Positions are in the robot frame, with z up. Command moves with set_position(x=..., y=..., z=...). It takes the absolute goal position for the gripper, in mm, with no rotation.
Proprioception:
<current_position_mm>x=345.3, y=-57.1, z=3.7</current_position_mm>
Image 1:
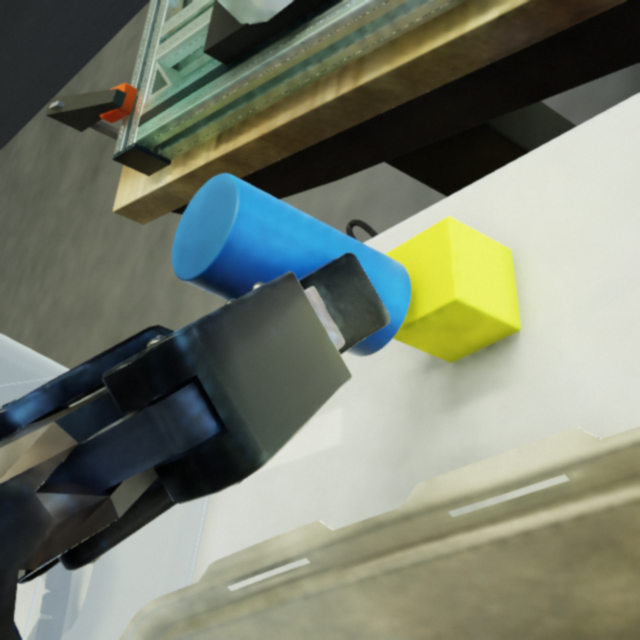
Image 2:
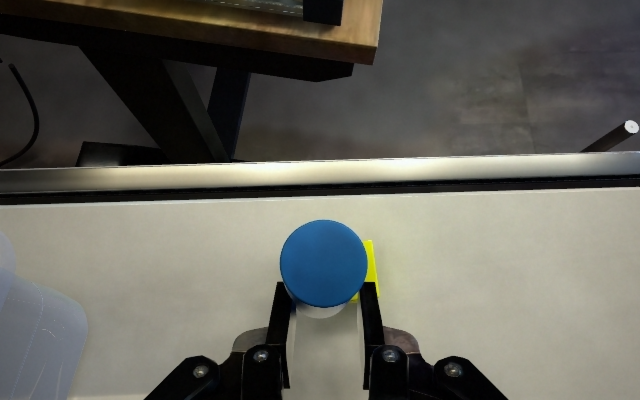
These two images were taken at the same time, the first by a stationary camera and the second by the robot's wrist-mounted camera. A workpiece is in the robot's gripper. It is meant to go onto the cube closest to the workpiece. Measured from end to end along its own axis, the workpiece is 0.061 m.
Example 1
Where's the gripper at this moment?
x=345.3, y=-57.1, z=3.7

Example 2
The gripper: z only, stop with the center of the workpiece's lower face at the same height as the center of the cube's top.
set_position(x=345.3, y=-57.1, z=0.7)

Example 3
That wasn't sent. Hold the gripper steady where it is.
set_position(x=345.3, y=-57.1, z=3.7)
